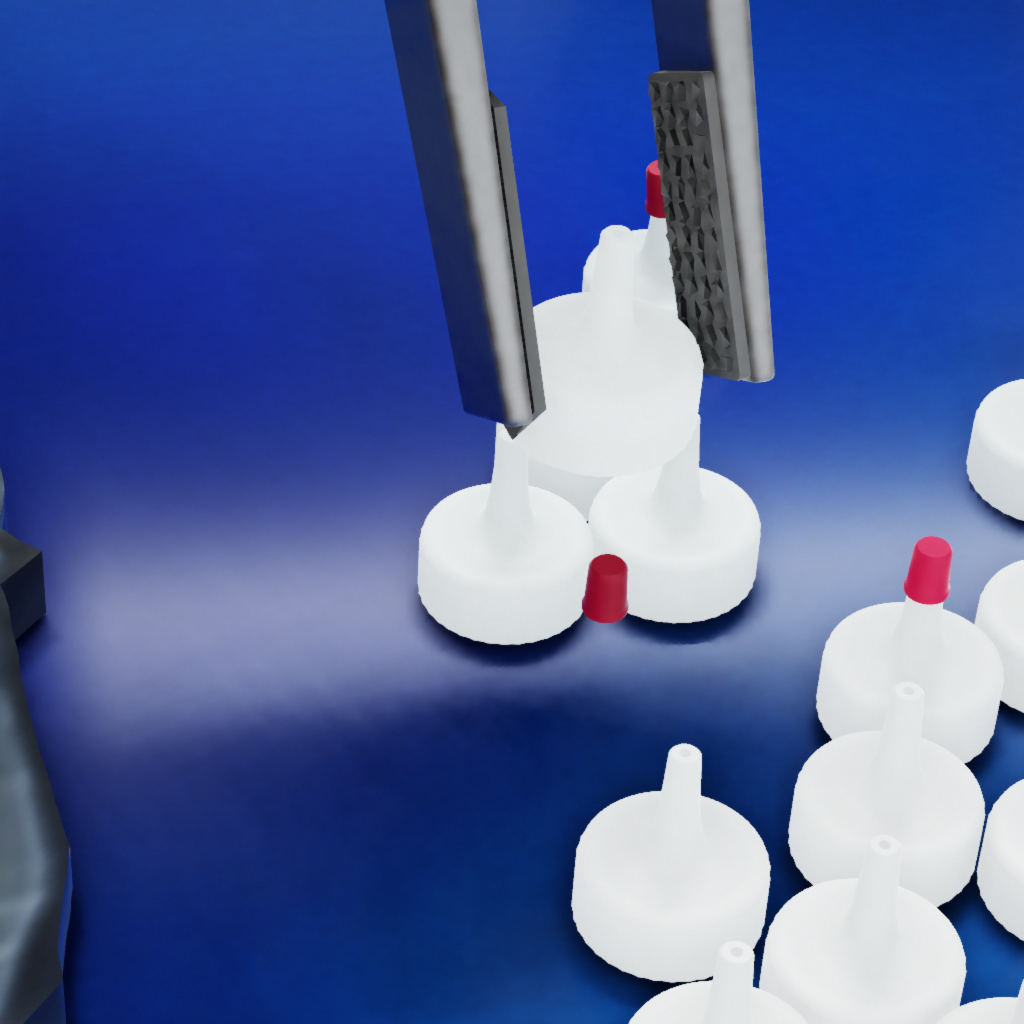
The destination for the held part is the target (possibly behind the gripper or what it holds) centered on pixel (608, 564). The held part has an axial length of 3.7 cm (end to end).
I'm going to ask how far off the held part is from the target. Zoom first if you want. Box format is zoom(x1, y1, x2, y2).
zoom(380, 230, 790, 640)
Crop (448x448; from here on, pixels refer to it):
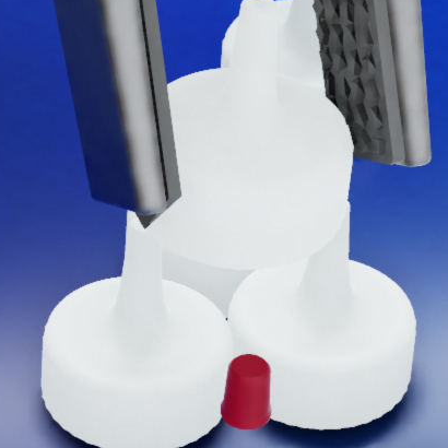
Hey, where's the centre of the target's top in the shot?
(249, 365)
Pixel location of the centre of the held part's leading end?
(238, 198)
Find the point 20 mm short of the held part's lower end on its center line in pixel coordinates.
(249, 96)
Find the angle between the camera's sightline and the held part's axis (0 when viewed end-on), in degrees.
50
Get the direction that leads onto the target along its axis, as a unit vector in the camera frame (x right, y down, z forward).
[-0.04, 0.77, 0.64]
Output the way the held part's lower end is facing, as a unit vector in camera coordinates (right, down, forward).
[-0.07, 0.74, 0.67]
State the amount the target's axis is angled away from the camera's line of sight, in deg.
50
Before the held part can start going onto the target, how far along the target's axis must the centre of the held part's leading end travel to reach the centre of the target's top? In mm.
33.5 mm
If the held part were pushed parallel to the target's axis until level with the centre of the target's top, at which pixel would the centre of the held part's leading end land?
(224, 365)
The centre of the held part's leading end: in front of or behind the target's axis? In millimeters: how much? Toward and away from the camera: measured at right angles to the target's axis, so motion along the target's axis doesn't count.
0.4 mm in front
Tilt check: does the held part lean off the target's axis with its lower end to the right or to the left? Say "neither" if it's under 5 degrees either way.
neither
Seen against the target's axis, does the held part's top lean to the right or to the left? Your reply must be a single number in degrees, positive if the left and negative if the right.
-1
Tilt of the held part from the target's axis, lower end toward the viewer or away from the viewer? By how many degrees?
3 degrees away
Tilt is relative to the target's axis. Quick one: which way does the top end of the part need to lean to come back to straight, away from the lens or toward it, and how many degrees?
Away from the lens, 3°
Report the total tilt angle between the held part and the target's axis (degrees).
3
